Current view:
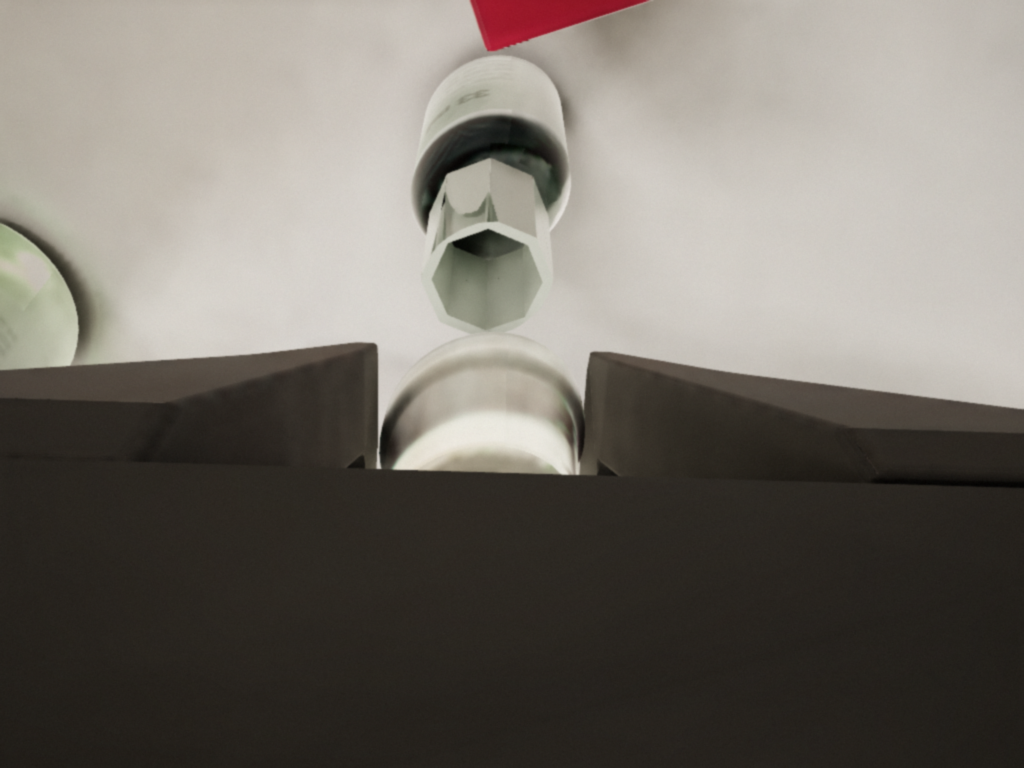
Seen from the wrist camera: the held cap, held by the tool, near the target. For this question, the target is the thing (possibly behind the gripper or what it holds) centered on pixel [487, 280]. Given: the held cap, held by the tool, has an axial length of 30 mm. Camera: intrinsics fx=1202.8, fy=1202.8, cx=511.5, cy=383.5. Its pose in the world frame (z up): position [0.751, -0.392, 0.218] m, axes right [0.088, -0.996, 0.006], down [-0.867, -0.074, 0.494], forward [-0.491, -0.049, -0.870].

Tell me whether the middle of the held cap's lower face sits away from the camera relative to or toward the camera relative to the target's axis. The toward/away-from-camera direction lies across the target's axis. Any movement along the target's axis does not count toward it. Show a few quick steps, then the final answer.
Leading end at (483, 419), target at (487, 280)
Gap along the axis ≈ 30.8 mm
Pushed straight on, it lands at (486, 299)
Its miss has a component of 18.4 px away from the camera
Scale that way ≈ 6.87 px/mm
Offset = 18.4 / 6.87 = 2.7 mm
=> Away
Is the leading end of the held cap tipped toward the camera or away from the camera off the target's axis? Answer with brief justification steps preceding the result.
If it were straight, the held cap would be seen about 31° from end-on
It's seen about 20° from end-on
Its back end leans 31 - 20 = 11° toward the camera, so its leading end points away from the camera
=> Away
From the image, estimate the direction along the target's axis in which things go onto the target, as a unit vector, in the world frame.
[0.00, 0.00, -1.00]
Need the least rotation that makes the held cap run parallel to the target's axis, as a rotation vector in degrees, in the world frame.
[1, -11, 0]
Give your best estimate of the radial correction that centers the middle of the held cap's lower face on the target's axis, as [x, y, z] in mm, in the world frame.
[2.7, 0.1, 0.0]
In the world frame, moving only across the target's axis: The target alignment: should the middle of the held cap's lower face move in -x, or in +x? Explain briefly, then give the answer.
Move right ≈ 0.1 mm, along [0.05, -1.00, 0.00]
Move away from the camera ≈ -2.7 mm, along [-1.00, -0.05, 0.00]
x: 0.1 × 0.05 + -2.7 × -1.0 = 2.7 mm
=> +x
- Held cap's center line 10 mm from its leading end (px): (481, 453)
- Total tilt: 11°
